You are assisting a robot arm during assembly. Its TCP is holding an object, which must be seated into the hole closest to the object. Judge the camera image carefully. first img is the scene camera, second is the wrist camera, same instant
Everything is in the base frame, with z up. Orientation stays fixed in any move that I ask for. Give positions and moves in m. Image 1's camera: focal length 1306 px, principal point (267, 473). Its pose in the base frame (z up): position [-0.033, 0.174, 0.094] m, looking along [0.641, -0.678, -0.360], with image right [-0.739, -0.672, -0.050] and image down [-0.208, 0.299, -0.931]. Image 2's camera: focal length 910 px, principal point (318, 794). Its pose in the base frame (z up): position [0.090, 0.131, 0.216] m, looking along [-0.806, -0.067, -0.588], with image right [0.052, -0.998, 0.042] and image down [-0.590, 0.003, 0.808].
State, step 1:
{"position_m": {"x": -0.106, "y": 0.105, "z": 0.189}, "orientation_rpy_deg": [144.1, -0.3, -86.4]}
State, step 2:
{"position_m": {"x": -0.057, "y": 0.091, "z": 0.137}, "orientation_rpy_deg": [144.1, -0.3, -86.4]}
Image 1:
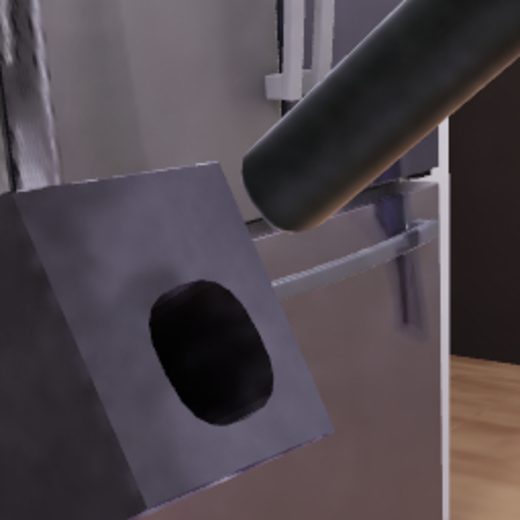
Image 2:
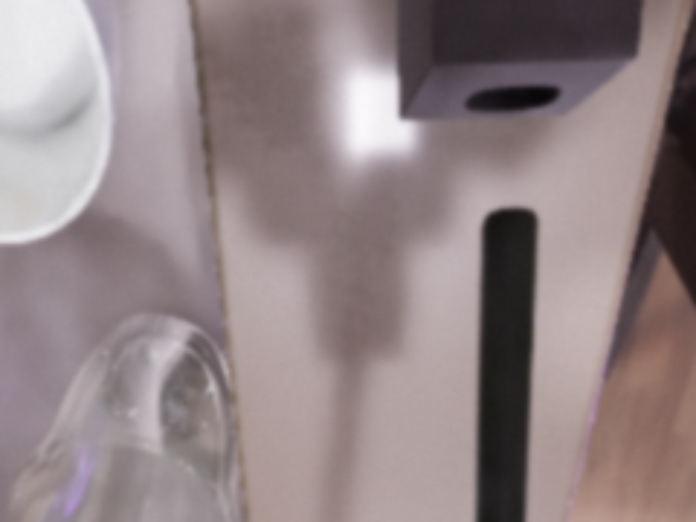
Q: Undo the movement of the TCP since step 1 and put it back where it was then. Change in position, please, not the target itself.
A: {"x": -0.049, "y": 0.014, "z": 0.052}
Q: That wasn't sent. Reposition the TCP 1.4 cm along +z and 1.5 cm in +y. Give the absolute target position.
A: {"x": -0.057, "y": 0.106, "z": 0.151}
